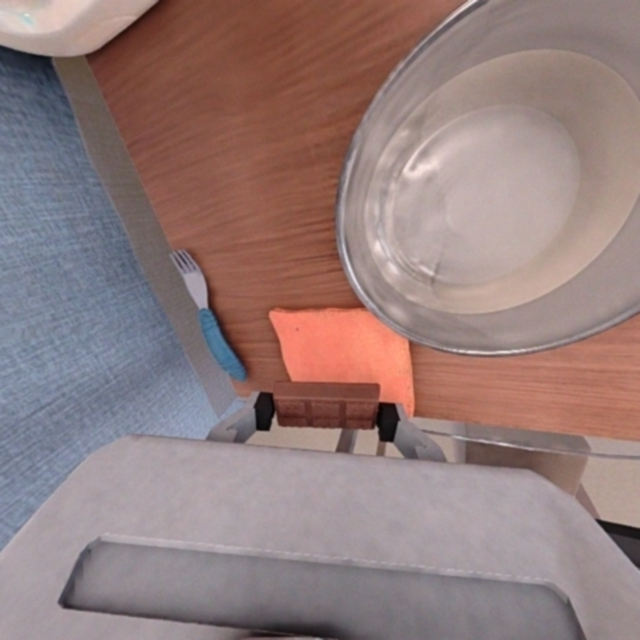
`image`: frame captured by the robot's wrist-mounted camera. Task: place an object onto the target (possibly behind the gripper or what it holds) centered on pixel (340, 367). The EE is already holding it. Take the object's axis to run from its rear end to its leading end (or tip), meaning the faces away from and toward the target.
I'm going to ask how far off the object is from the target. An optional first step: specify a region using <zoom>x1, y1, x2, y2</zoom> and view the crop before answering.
<zoom>190, 190, 470, 470</zoom>
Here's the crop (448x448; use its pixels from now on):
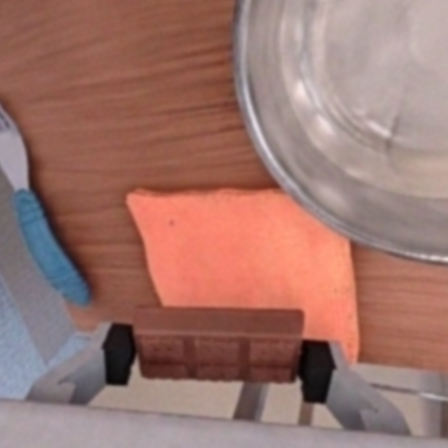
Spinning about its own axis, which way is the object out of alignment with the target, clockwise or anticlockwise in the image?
It's out clockwise.
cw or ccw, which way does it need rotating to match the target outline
ccw
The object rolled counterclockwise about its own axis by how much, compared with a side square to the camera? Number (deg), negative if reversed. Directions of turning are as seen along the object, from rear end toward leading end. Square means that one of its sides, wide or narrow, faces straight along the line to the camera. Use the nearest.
3
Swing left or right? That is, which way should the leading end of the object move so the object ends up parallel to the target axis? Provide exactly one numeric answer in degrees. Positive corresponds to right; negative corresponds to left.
16
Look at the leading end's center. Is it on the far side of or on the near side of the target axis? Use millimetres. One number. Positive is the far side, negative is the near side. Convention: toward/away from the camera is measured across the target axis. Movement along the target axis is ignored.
-2.3
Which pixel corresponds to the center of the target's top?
(240,283)
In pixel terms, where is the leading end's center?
(218,337)
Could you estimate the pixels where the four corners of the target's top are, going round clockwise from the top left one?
(122,194), (341,179), (356,372), (174,351)
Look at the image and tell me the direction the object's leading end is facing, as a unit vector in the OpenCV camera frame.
[0.06, -0.50, 0.86]
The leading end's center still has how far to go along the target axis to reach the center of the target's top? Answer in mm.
38.8 mm
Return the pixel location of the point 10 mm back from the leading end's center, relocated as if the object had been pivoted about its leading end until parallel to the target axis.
(210,355)
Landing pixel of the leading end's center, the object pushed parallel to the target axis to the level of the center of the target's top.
(242,280)
